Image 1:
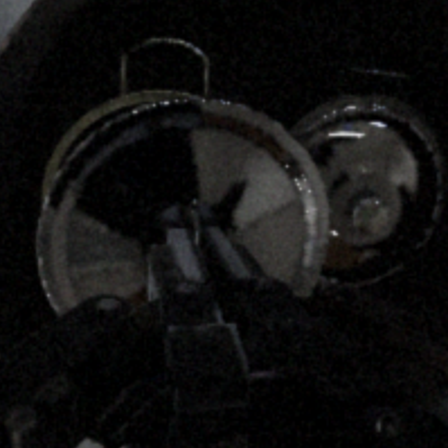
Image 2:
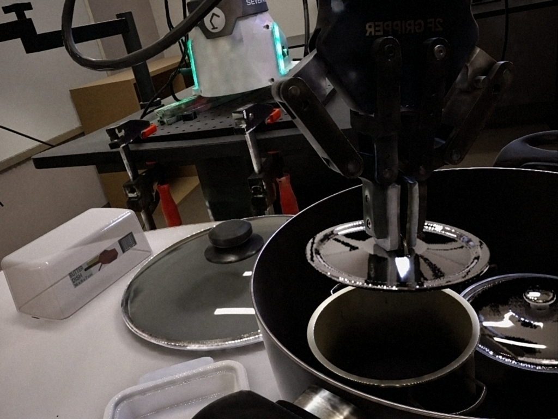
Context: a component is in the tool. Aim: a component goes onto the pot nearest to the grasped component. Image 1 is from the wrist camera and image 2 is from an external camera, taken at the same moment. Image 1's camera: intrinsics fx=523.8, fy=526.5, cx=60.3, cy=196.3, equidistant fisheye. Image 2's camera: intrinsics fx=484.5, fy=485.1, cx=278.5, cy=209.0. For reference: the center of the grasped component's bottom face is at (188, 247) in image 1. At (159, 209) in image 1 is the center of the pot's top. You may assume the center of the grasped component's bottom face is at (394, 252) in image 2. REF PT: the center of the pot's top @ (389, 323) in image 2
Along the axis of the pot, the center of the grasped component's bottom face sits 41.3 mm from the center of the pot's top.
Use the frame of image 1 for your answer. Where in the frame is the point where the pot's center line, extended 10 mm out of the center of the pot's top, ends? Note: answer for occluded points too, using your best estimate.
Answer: (158, 220)
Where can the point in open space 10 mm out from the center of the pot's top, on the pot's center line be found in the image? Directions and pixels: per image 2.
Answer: (387, 309)
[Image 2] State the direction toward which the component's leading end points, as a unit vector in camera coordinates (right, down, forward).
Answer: [0.07, 0.95, 0.30]
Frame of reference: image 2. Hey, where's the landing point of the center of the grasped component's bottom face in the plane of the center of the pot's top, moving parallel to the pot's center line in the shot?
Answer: (401, 312)
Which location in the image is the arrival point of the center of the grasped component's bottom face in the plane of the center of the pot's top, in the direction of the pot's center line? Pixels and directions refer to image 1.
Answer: (185, 197)
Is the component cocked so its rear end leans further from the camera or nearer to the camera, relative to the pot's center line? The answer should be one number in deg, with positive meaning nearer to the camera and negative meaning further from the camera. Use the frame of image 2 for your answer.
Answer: -6.5
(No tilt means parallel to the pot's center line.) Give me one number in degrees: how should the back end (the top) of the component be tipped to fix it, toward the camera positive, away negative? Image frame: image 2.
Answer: +6.5°
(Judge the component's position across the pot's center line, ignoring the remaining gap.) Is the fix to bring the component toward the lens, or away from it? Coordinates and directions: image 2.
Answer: Toward the lens, 9.6 mm.
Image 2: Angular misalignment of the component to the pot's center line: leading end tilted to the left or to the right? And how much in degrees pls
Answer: 6.4° left
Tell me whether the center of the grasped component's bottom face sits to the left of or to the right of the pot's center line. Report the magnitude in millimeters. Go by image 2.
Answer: 7.4 mm right
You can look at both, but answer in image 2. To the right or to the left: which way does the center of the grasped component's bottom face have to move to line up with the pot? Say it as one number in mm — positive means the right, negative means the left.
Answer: -7.4
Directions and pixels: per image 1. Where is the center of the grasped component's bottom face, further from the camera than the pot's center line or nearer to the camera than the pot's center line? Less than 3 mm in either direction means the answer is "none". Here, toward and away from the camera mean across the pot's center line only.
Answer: Nearer
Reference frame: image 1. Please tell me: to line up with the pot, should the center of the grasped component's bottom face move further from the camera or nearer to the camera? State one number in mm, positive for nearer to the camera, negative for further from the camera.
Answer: -5.4
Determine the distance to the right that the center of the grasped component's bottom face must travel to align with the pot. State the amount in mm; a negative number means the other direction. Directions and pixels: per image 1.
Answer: -10.9
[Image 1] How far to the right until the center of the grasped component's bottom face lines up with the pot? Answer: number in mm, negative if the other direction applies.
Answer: -10.9
